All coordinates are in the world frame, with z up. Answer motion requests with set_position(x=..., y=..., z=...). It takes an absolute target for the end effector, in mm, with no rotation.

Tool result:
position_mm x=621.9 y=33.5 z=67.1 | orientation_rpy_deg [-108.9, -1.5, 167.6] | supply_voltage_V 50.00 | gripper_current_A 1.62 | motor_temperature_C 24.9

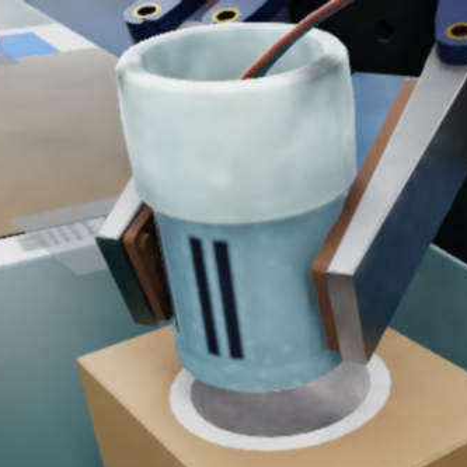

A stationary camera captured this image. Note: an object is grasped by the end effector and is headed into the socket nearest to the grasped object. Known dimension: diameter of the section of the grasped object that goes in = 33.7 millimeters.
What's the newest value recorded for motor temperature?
24.9 C
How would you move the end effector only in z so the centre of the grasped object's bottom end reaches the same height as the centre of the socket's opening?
set_position(x=621.9, y=33.5, z=57.3)
